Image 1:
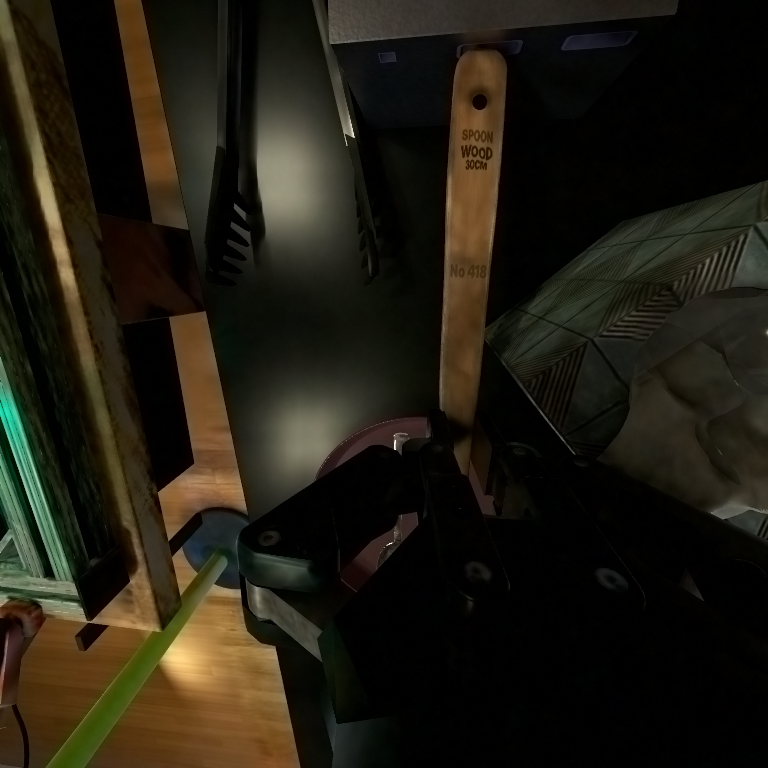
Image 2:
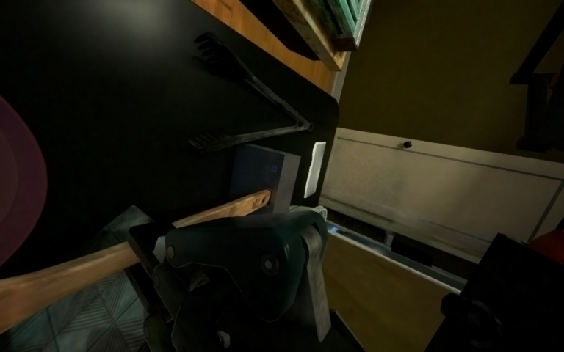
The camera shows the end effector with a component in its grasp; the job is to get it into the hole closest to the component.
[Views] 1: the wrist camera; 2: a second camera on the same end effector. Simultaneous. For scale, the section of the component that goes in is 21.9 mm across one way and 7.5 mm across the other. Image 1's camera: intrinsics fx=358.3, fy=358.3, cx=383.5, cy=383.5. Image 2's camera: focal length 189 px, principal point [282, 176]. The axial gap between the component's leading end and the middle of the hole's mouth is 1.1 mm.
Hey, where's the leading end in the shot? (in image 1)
[481, 53]

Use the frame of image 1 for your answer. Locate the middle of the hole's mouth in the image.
[488, 49]

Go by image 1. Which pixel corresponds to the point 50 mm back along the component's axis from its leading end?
[473, 178]

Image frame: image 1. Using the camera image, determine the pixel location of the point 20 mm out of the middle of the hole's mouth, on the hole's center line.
[484, 106]

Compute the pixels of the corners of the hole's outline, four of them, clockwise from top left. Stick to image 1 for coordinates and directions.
[461, 45], [519, 40], [515, 53], [459, 57]

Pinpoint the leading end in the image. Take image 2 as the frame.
[267, 196]

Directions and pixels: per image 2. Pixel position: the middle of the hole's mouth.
[268, 198]

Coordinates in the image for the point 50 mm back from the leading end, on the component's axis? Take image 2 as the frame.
[249, 204]

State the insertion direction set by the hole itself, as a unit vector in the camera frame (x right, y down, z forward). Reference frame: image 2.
[0.55, -0.04, 0.84]

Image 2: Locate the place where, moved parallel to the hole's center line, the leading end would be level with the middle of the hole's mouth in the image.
[268, 196]

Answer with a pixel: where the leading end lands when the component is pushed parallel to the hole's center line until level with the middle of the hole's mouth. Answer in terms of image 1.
[481, 50]

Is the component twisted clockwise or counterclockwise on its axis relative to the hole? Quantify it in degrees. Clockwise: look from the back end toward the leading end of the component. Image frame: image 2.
Clockwise, 6°

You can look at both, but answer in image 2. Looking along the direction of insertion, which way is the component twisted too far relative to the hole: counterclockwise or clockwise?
clockwise

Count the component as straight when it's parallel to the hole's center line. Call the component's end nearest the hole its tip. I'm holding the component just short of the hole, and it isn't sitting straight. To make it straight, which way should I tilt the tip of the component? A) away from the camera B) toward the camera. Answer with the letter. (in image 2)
B

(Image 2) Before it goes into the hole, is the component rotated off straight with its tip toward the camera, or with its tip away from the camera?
It's rotated with its tip away from the camera.

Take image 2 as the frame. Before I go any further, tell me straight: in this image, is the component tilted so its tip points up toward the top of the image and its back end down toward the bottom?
Yes

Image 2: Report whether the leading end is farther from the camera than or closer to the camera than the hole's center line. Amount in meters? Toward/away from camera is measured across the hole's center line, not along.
Closer, 0.0012 m

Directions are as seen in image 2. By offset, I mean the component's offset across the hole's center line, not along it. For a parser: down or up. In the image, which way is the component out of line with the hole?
up
